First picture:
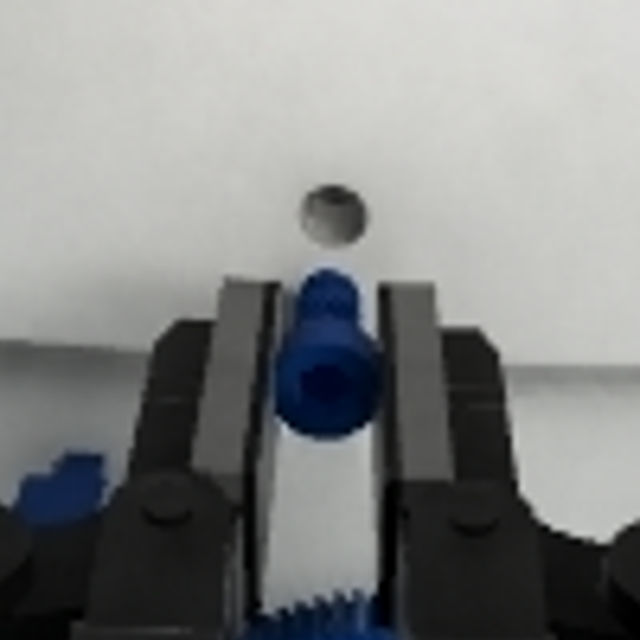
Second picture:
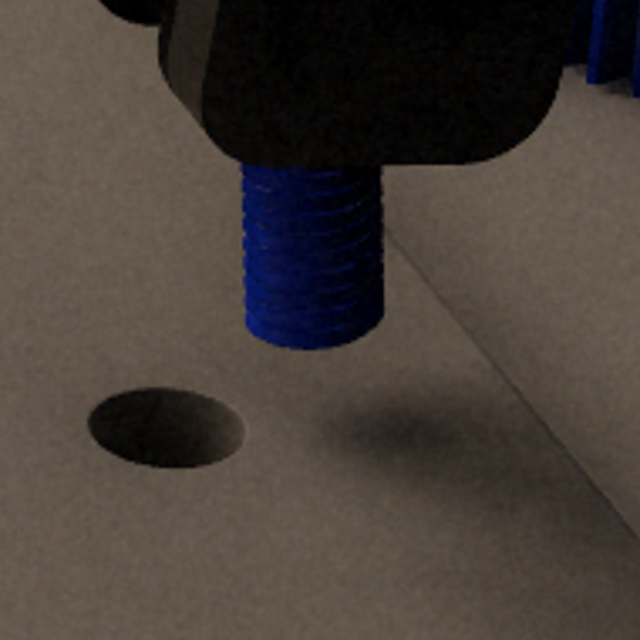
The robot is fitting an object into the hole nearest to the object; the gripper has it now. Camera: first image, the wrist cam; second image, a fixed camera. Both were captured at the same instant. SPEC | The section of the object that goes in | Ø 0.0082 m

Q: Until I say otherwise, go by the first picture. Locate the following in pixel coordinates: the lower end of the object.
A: [329, 298]

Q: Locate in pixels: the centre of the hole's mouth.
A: [332, 217]

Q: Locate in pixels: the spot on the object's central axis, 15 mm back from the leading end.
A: [327, 346]

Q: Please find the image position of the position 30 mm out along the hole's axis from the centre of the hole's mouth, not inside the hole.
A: [321, 329]

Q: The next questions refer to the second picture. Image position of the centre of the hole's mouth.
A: [167, 426]

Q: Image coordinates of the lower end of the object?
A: [314, 316]

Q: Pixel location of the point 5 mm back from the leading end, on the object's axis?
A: [313, 241]

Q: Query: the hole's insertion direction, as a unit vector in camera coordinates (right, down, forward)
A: [-0.08, 0.88, 0.48]

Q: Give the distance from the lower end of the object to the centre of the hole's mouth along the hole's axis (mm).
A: 6.1

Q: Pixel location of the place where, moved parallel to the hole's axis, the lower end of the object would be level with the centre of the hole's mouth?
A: [306, 407]

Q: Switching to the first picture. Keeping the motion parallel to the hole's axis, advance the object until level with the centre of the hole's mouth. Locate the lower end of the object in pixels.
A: [331, 276]

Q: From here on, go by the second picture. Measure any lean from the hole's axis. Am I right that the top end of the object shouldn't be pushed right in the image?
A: No

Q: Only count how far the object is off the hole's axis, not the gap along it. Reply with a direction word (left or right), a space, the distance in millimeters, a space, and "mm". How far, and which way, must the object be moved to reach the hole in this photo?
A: left 8.0 mm

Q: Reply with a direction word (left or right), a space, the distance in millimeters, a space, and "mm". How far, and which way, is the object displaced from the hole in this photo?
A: right 8.0 mm

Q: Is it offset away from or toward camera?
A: Away
